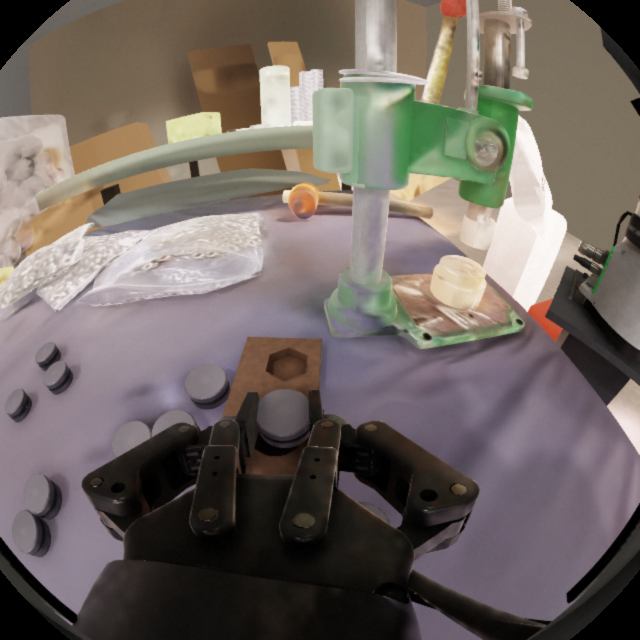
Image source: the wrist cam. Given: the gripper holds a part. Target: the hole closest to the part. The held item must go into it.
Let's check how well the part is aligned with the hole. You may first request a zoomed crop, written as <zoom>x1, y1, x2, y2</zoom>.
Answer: <zoom>220, 350, 360, 490</zoom>
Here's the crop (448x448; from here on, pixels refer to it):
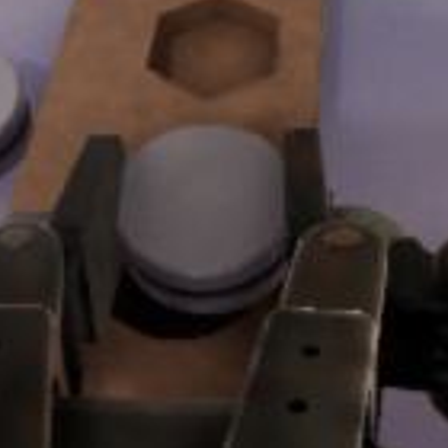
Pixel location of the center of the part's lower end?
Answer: (210, 240)
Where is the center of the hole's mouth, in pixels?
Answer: (180, 260)
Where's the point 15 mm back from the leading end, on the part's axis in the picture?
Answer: (202, 196)
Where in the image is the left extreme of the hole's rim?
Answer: (93, 278)
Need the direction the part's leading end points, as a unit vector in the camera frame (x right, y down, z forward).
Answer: [0.00, 0.81, 0.59]
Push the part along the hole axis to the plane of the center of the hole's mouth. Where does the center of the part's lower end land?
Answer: (212, 249)
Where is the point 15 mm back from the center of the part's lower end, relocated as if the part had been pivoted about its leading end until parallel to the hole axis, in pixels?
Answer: (201, 200)
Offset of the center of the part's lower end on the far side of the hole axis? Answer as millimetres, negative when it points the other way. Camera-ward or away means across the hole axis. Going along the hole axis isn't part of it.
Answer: +0.6
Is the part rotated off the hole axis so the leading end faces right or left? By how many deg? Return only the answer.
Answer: Left, 1.4 degrees
